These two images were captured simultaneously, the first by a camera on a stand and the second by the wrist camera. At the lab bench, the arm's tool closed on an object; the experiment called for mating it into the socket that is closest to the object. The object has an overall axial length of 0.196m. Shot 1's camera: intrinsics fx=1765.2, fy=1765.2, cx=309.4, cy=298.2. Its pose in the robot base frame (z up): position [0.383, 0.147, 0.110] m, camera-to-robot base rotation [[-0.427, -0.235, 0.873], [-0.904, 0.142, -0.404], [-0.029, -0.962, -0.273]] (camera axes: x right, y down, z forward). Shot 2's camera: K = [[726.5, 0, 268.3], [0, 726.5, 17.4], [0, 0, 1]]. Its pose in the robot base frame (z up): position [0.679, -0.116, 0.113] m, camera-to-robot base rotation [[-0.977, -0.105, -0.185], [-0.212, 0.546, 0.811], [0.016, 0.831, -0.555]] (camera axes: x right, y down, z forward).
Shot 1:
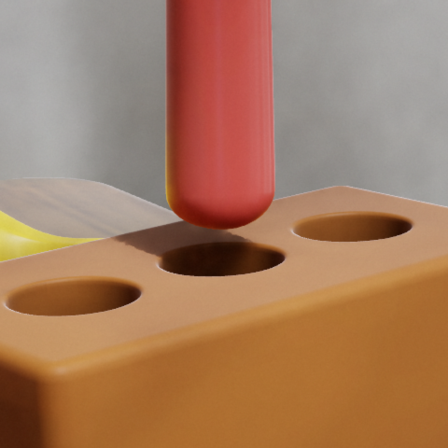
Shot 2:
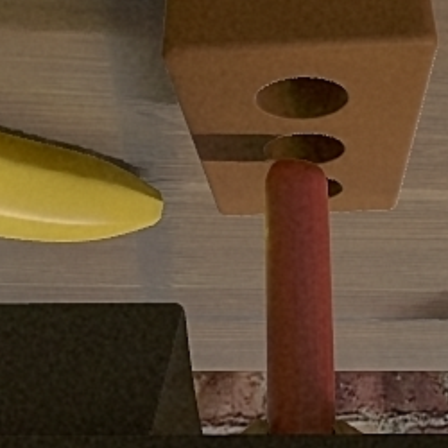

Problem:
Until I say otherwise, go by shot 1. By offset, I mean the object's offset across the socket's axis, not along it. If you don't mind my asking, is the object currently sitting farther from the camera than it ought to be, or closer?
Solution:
farther
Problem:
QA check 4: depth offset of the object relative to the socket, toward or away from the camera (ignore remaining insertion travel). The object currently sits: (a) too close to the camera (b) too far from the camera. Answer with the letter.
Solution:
b
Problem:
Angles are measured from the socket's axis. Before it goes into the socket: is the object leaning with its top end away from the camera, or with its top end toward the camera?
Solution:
away
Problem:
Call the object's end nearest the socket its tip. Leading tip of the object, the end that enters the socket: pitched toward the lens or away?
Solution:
Toward the lens
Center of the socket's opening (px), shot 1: (221, 259)
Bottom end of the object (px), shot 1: (221, 228)
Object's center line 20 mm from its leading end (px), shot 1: (215, 101)
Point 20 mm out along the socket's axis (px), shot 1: (215, 134)
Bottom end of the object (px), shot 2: (295, 163)
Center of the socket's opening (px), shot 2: (304, 150)
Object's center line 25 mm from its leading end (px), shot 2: (289, 266)
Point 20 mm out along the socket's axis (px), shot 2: (307, 230)
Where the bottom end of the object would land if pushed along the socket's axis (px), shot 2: (294, 147)
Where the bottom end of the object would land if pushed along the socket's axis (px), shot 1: (222, 254)
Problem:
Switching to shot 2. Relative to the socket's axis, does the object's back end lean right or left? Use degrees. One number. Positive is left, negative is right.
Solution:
5
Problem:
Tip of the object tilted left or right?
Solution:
Right
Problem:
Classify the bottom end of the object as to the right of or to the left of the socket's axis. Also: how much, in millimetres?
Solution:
2.3 mm left
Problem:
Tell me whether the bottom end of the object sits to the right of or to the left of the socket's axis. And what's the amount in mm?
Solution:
2.3 mm left
